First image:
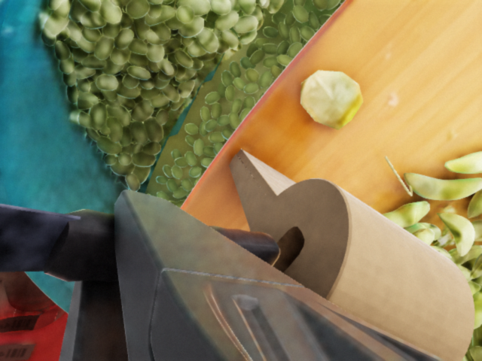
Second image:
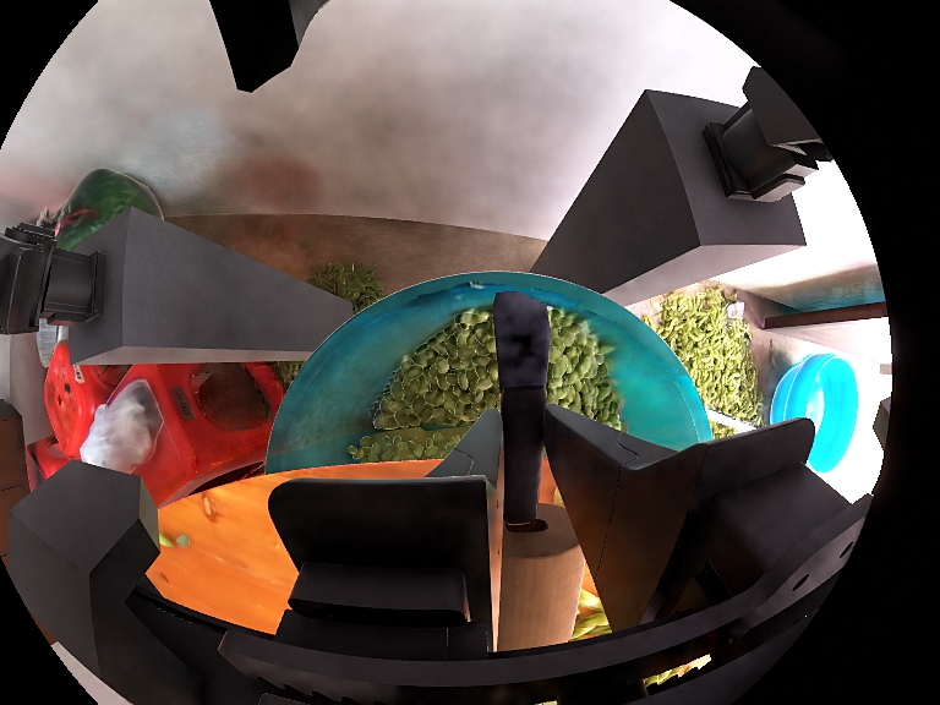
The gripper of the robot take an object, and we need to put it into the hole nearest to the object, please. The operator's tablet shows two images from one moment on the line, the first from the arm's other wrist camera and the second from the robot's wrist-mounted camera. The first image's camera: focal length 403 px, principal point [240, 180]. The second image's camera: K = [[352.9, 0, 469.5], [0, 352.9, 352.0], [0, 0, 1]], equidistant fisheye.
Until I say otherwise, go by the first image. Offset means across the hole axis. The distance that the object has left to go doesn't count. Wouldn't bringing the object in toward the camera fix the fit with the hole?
Yes
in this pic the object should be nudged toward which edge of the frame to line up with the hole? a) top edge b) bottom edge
a
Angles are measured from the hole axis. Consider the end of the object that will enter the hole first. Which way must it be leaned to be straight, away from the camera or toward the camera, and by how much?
Toward the camera, 21°
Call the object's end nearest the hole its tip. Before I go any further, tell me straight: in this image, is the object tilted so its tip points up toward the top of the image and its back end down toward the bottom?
Yes
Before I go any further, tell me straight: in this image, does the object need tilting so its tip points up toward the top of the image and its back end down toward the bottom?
No
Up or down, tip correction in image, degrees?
Down 14°
